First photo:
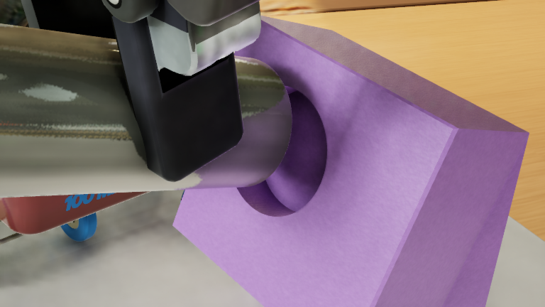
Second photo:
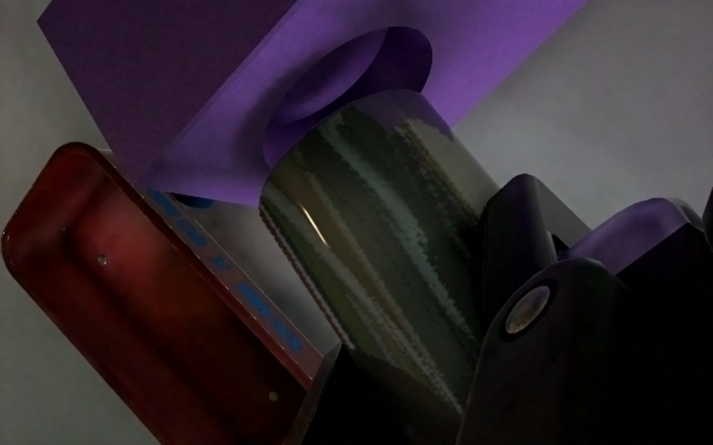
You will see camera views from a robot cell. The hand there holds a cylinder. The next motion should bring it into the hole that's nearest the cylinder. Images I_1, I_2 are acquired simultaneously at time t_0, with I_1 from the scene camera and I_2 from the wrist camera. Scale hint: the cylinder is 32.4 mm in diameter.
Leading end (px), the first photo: (244, 122)
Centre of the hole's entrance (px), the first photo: (274, 150)
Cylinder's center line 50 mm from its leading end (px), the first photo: (73, 114)
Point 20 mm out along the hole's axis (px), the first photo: (219, 150)
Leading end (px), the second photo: (345, 162)
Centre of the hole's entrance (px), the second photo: (350, 107)
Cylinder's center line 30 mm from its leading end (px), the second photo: (457, 312)
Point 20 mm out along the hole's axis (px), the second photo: (419, 194)
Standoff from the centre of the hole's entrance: 9.4 mm
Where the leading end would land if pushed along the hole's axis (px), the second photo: (314, 121)
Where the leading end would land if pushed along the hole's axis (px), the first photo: (269, 123)

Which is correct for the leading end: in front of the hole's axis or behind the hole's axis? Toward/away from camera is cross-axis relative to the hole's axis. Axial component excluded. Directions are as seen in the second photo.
In front

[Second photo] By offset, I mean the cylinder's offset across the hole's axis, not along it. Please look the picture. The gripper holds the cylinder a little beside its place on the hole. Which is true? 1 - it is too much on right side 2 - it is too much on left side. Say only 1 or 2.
2

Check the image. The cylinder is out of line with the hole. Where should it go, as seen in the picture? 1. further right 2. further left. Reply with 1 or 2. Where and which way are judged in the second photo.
1

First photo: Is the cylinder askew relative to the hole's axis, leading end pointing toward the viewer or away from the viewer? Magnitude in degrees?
0 deg
